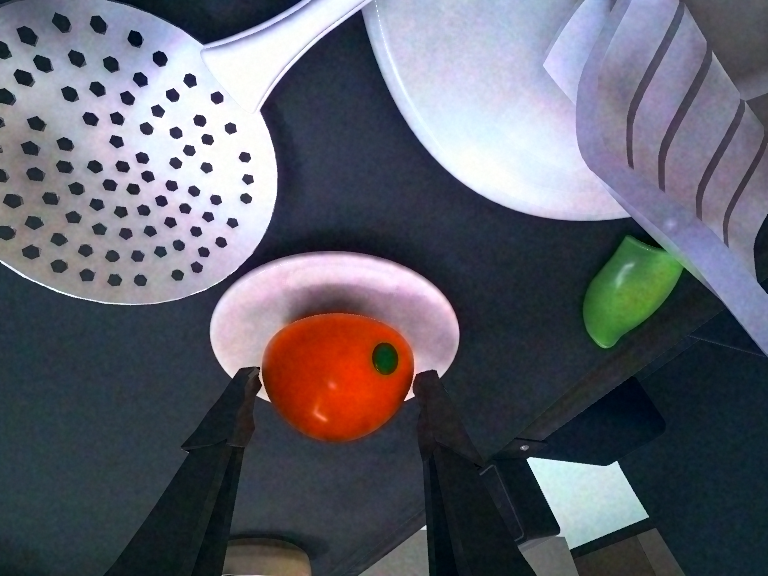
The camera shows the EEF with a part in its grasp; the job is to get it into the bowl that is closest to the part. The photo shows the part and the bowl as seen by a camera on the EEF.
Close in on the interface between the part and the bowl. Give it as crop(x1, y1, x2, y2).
crop(130, 60, 530, 460)
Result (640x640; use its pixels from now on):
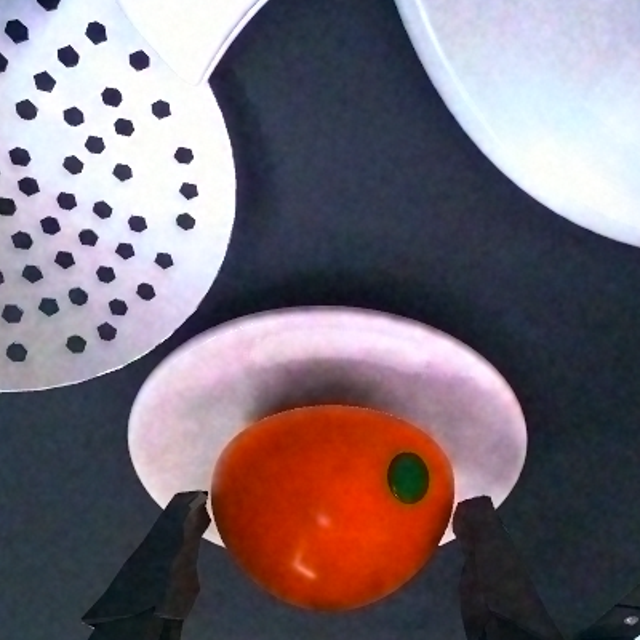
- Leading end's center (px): (335, 488)
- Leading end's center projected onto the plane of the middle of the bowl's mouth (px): (336, 461)
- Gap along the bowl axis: 8.5 mm
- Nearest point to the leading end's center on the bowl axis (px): (332, 497)
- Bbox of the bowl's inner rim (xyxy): [146, 333, 506, 560]
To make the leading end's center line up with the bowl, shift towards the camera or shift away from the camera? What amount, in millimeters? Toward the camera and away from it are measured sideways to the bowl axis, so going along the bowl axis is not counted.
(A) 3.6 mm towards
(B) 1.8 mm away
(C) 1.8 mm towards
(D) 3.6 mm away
D
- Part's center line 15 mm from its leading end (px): (332, 543)
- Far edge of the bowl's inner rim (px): (329, 561)
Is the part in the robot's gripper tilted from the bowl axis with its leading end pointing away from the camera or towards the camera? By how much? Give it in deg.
1° away
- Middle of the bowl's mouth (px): (333, 470)
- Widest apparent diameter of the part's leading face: 241 px
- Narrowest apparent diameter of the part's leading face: 150 px
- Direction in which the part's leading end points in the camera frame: [-0.05, -0.65, 0.76]
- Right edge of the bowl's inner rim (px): (504, 473)
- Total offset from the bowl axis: 3.7 mm
